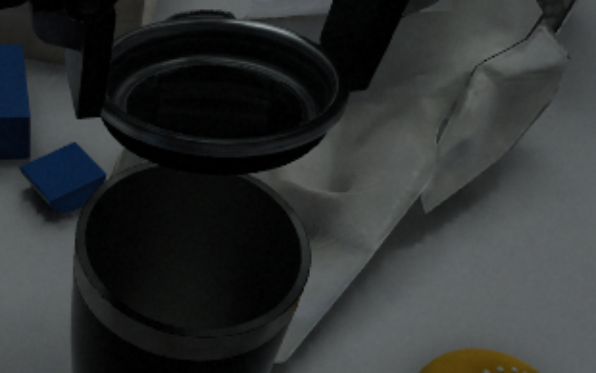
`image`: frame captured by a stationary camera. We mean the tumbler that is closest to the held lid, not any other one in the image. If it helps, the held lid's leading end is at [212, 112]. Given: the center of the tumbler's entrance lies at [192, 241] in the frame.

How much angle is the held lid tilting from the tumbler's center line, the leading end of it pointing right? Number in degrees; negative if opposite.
4.9
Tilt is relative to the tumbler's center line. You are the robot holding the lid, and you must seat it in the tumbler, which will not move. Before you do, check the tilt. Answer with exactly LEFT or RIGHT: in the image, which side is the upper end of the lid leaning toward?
LEFT
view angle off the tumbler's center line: 41.4 deg
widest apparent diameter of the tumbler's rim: 217 px
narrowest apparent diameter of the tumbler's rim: 162 px
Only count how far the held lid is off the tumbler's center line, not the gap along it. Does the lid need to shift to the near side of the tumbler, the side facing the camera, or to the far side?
near
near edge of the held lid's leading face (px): [196, 175]
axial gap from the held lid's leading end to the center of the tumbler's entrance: 35.3 mm
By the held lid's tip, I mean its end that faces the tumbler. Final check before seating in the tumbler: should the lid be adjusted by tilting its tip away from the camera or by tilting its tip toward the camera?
It should be adjusted by tilting its tip 9.8° away from the camera.
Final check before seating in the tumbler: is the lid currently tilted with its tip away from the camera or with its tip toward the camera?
It is tilted with its tip 9.8° toward the camera.
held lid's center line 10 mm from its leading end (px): [216, 80]
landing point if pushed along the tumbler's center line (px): [194, 197]
